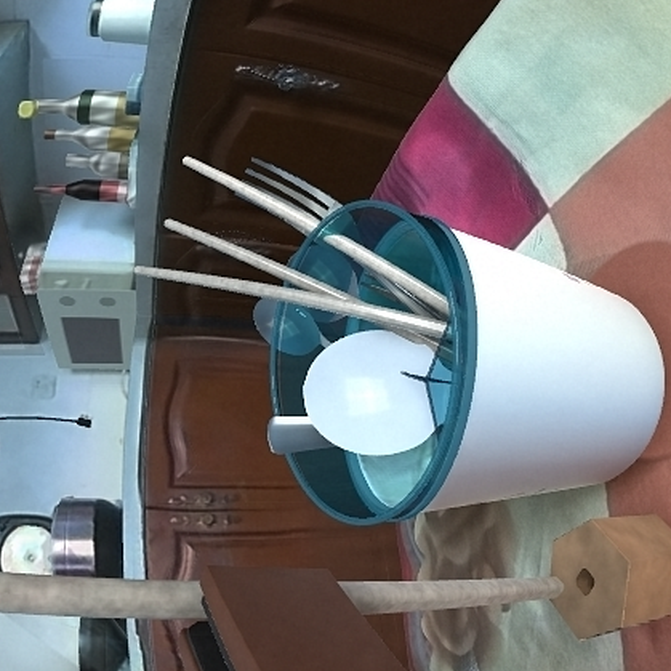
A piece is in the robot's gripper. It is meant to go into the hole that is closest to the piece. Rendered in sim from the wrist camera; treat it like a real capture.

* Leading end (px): (555, 587)
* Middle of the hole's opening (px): (585, 581)
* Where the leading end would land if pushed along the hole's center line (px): (596, 580)
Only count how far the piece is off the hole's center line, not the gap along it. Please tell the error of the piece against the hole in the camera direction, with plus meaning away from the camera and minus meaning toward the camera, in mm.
-6 mm
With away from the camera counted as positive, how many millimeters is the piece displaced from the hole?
-6 mm
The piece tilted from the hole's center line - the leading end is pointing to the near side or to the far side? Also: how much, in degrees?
21 degrees to the far side
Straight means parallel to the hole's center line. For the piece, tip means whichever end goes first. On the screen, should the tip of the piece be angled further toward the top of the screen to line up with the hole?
Yes
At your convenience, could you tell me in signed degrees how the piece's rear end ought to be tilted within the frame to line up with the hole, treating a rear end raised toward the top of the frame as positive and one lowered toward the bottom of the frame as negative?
-2°
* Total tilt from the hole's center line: 21 degrees
